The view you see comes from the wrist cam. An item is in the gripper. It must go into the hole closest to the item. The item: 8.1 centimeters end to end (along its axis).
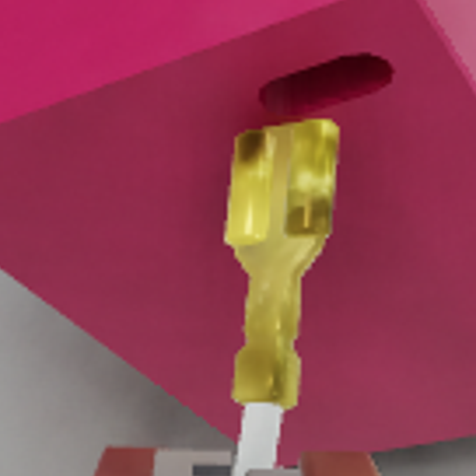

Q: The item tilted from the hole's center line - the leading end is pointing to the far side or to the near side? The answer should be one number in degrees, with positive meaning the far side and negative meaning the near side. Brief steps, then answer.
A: Leading end at (286, 123)
20 mm back along its center line: (272, 431)
If it were straight, that would be at (276, 409)
The difference has a component of 29.2 px to the far side
At about 7.1 px/mm, that's 29.2 / 7.1 = 4.1 mm
Its back end leans asin(4.1 / 20) = 12° that way, so its leading end points to the near side
Final answer: -12

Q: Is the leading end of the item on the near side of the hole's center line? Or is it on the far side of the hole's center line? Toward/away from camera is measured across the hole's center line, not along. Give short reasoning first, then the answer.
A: Leading end at (286, 123), hole at (324, 85)
Gap along the axis ≈ 0.4 mm
Pushed straight in, it lands at (286, 118)
Its miss has a component of 33.3 px to the far side
Scale that way ≈ 10.14 px/mm
Offset = 33.3 / 10.14 = 3.3 mm
Final answer: far side
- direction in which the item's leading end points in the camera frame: [0.06, -0.97, 0.24]
